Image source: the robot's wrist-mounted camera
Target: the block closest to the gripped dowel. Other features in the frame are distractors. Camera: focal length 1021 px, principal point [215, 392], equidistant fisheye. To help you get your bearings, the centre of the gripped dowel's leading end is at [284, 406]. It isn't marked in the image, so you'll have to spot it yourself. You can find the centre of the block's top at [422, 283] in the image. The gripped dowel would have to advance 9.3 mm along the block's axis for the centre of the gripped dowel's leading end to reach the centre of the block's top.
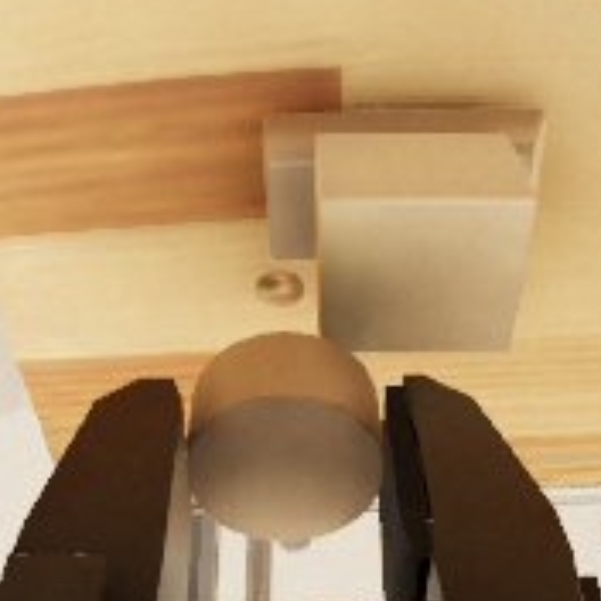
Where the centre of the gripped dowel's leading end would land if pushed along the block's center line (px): [285, 359]

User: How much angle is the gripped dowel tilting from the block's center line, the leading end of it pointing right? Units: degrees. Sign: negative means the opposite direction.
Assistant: -1

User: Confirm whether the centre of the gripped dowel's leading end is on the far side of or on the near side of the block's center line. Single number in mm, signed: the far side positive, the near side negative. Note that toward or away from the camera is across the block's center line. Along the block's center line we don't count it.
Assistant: 13.8

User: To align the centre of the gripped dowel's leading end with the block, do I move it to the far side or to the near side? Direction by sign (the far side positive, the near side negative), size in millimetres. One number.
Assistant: -13.8

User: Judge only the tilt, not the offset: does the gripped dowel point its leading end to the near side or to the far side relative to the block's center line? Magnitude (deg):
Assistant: Far side, 10 degrees

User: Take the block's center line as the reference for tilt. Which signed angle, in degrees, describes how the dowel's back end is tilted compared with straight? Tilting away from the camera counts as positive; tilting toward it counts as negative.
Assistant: -10°
